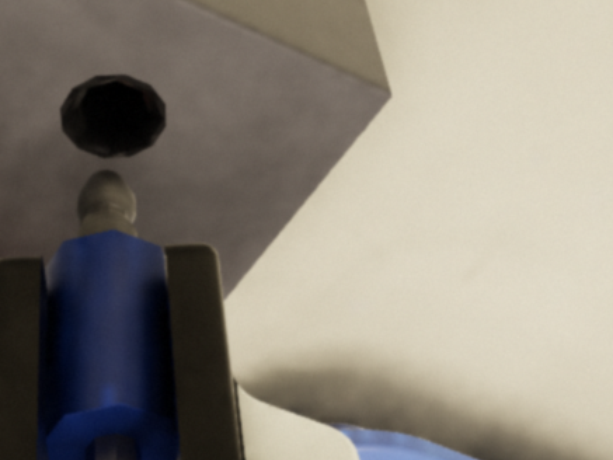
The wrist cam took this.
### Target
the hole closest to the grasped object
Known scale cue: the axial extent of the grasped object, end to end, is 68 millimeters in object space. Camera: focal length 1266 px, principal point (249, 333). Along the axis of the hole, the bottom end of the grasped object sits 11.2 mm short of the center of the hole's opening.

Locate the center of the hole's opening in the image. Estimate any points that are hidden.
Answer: (113, 117)

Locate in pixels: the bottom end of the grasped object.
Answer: (105, 182)

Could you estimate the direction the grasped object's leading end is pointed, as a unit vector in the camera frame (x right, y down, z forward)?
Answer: [-0.09, -0.75, 0.65]

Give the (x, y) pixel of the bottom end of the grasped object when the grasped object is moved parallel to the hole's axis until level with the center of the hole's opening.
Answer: (103, 130)

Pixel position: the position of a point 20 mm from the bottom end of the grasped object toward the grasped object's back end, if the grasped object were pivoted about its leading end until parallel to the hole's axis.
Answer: (110, 285)

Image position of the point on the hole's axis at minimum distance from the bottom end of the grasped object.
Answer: (116, 168)

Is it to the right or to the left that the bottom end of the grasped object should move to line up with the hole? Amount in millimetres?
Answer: 1.5 mm right

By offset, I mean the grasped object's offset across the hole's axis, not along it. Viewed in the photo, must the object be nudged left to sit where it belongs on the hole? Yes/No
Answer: No

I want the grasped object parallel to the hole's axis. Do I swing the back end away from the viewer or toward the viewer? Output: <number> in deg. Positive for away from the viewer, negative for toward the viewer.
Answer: 0

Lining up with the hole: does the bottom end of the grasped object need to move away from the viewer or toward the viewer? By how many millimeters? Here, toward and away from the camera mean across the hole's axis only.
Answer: 2.4 mm toward
